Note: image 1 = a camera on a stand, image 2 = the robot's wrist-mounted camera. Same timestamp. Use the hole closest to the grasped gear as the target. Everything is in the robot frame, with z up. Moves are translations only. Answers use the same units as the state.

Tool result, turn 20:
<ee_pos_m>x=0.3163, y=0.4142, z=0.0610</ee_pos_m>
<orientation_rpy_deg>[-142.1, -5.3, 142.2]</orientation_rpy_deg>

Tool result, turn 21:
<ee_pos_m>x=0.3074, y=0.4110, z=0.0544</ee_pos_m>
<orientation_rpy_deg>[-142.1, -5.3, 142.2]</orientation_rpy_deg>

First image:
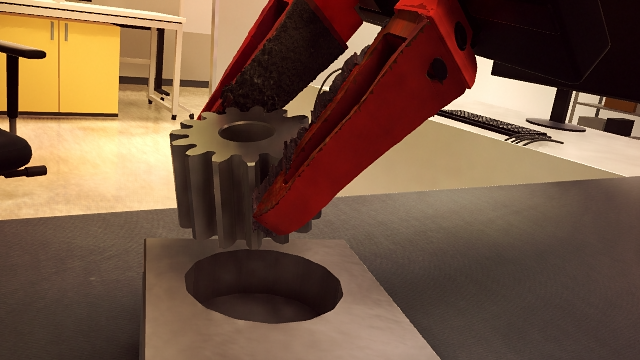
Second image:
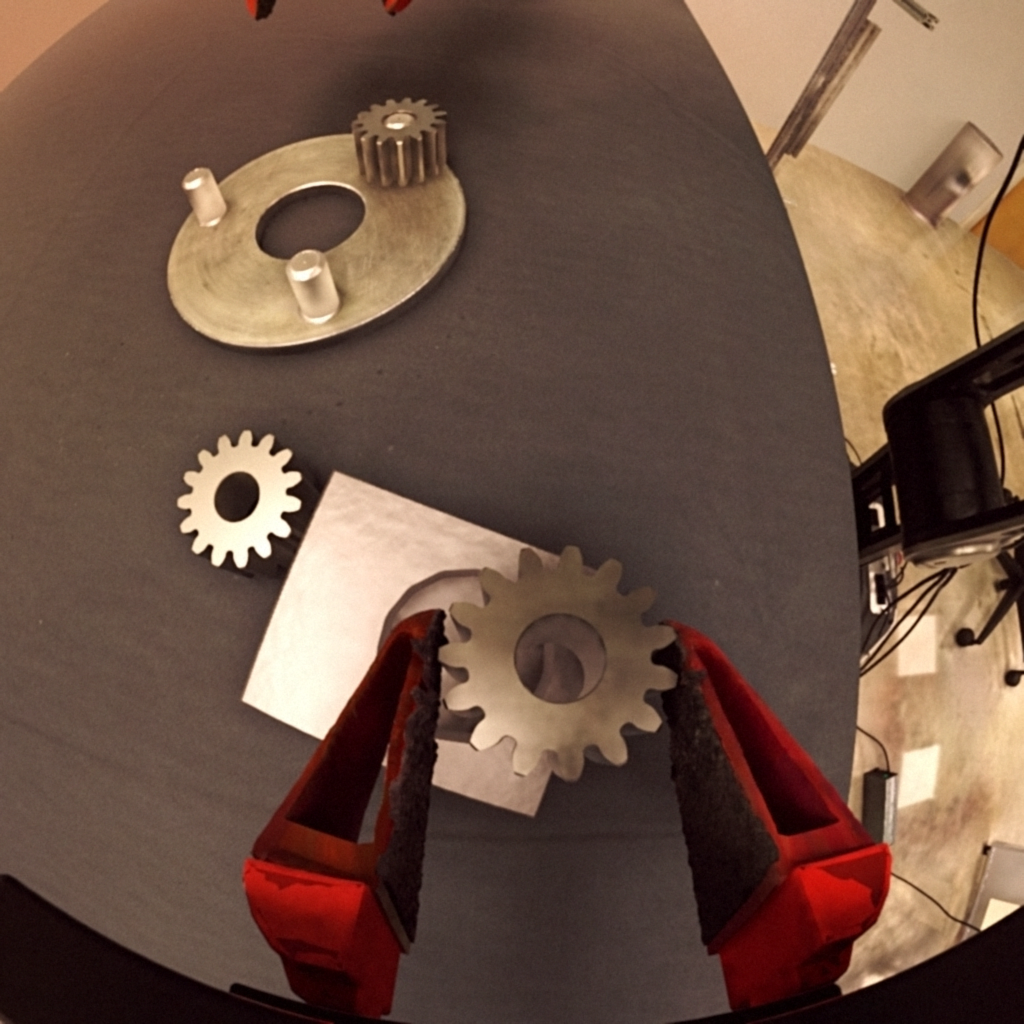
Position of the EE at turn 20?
x=0.3163, y=0.4142, z=0.0610
